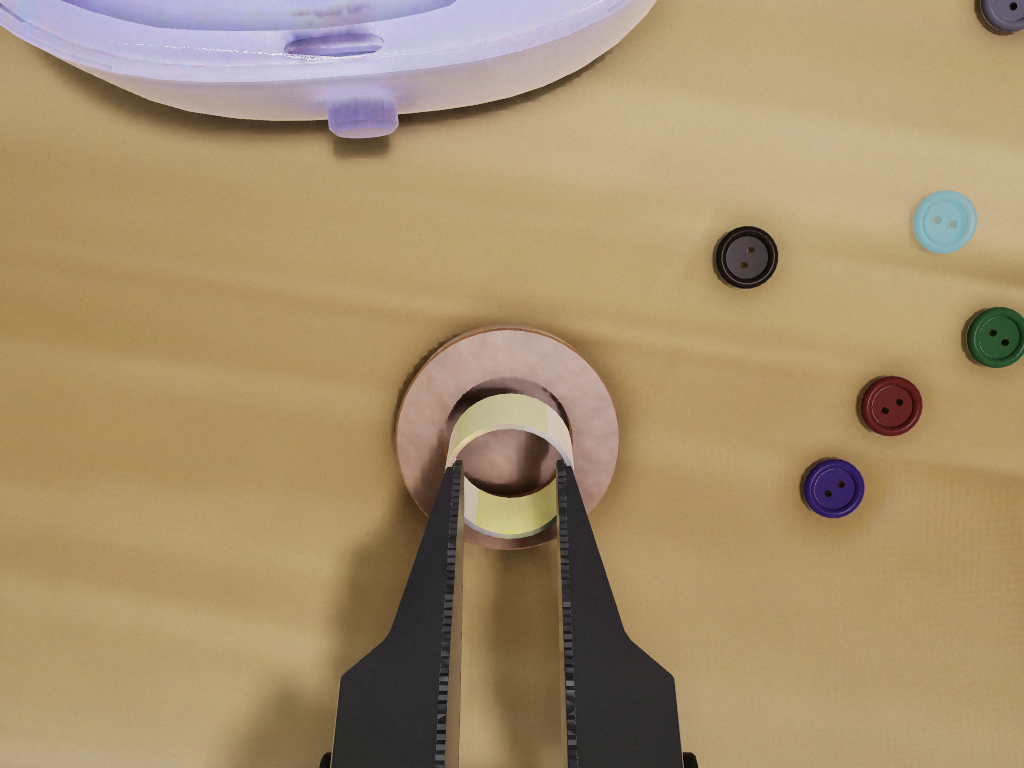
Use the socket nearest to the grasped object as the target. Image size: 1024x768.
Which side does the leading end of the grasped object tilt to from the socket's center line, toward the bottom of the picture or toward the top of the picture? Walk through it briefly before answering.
Leading end at (510, 449)
10 mm back along its center line: (509, 480)
If it were straight, that would be at (511, 461)
The difference has a component of 18.8 px toward the bottom of the picture
At about 6.56 px/mm, that's 18.8 / 6.56 = 2.9 mm
Its tail end leans asin(2.9 / 10) = 17° that way, so its leading end points toward the top of the picture
=> up
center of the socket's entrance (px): (508, 441)
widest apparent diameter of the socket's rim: 130 px
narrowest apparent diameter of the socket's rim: 126 px
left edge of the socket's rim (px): (443, 441)
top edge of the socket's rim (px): (508, 376)
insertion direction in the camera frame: [-0.02, -0.11, 0.99]
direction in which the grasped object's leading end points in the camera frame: [0.01, -0.39, 0.92]

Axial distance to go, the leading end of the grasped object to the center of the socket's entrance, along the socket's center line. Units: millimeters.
Unclear from nearly end-on: about 3 to 19 mm. A side view would help.
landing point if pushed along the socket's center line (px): (509, 438)
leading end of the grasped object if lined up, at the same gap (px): (509, 452)
